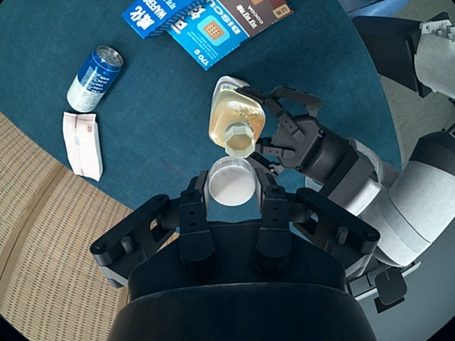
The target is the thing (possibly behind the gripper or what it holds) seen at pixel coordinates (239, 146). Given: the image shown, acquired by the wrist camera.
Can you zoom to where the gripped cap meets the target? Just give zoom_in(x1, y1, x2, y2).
zoom_in(160, 100, 260, 200)
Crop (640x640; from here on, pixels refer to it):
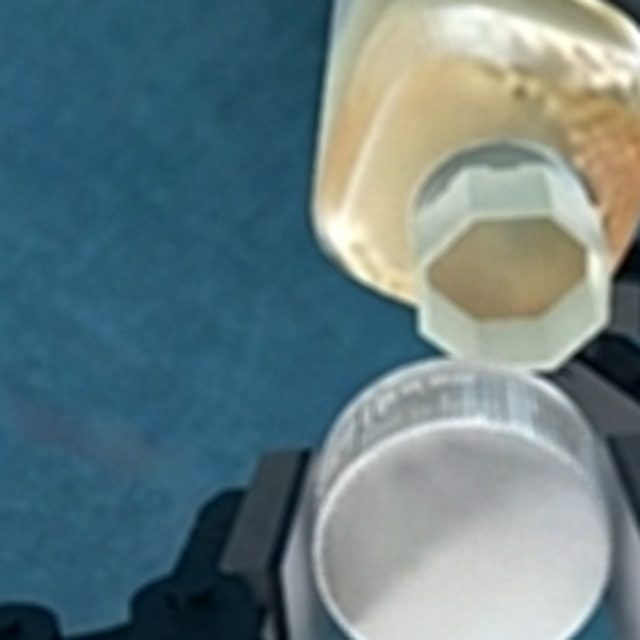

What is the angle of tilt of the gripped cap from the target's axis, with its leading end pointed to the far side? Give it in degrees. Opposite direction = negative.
14

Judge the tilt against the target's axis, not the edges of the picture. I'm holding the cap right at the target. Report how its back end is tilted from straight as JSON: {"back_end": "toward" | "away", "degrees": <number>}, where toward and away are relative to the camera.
{"back_end": "toward", "degrees": 14}

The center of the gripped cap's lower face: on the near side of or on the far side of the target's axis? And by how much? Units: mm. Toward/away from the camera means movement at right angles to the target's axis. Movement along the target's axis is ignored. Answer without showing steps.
4.4 mm to the far side

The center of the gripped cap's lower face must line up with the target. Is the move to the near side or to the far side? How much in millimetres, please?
4.4 mm to the near side

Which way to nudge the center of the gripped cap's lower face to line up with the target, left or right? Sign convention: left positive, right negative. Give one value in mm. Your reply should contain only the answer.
-9.9

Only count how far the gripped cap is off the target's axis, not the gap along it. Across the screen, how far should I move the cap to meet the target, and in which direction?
9.9 mm to the right

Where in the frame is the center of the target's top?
[512, 294]

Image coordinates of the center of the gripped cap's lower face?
[460, 489]

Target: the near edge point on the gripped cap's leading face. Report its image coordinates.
[445, 356]

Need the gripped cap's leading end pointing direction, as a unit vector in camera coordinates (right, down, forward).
[0.00, -0.43, 0.90]

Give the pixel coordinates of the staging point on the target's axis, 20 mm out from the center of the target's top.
[524, 372]

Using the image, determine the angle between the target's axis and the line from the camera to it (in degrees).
33

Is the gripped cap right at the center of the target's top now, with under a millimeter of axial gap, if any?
No

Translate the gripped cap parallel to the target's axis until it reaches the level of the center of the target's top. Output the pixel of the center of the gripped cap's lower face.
[450, 325]

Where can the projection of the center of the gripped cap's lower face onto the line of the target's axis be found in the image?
[535, 455]
